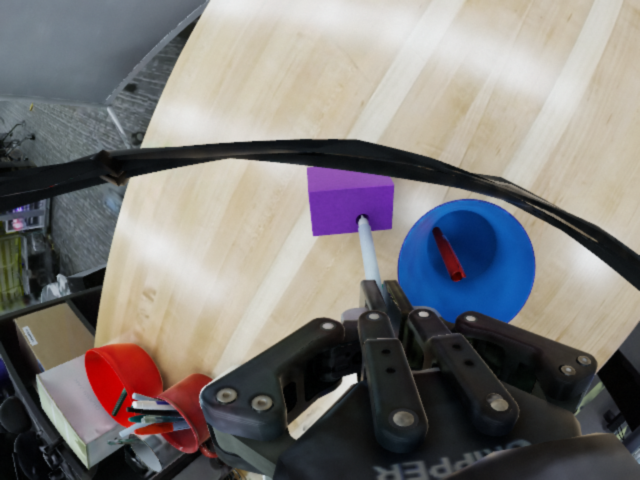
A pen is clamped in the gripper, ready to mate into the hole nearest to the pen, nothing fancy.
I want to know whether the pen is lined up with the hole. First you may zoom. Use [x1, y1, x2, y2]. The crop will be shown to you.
[320, 170, 420, 270]
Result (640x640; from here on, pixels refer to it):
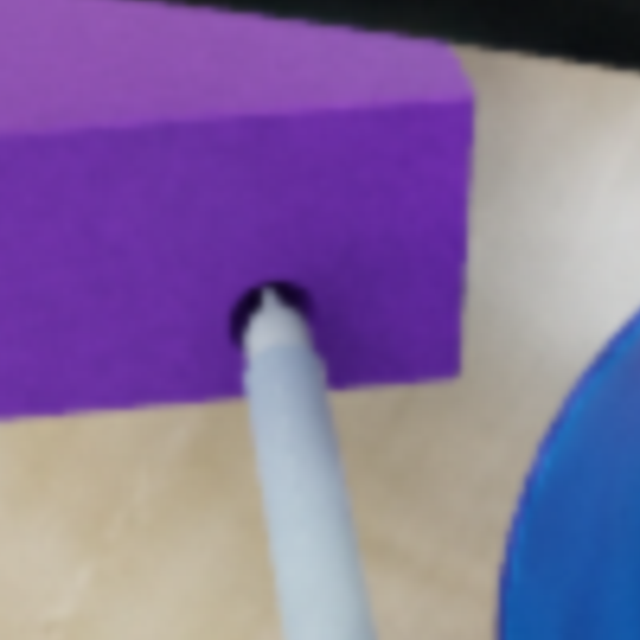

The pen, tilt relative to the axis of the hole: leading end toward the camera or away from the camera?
toward

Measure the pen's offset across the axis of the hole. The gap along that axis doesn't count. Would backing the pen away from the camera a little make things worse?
No

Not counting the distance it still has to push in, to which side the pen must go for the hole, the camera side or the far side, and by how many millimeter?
To the far side, 5 mm.

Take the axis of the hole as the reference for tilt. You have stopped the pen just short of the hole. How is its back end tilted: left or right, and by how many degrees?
Left, 4°

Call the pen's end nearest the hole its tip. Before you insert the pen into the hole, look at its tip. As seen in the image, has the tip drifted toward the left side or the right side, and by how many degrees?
The right side, 4 degrees

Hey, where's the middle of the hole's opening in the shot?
(274,321)

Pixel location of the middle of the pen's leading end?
(269,289)

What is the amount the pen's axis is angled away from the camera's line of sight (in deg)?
38°

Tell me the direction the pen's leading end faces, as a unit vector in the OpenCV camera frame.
[-0.01, -0.67, 0.74]

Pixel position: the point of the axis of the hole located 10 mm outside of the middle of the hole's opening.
(290,373)

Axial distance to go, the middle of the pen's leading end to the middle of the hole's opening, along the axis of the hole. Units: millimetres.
1 mm

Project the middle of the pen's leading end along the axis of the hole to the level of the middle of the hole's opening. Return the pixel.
(267,283)

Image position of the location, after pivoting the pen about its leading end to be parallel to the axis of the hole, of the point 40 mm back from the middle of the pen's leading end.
(340,524)
